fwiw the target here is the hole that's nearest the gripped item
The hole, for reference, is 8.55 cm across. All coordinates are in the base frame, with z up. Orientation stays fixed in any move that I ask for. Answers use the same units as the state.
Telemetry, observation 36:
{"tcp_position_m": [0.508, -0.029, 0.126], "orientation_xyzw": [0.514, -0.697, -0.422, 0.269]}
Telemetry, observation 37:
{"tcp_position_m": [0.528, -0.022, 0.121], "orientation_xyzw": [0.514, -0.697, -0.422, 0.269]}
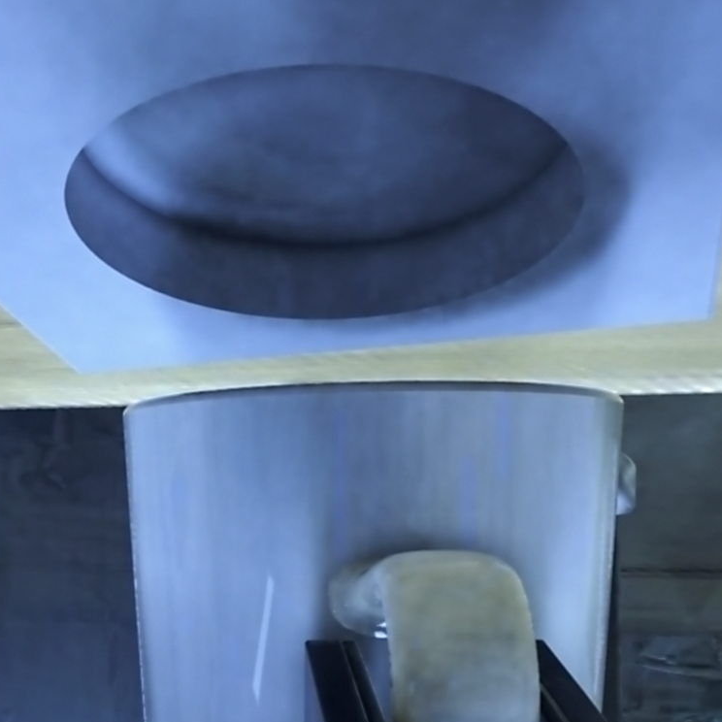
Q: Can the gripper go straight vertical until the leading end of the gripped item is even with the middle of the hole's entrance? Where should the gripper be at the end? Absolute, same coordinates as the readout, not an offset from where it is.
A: [0.528, -0.022, 0.093]
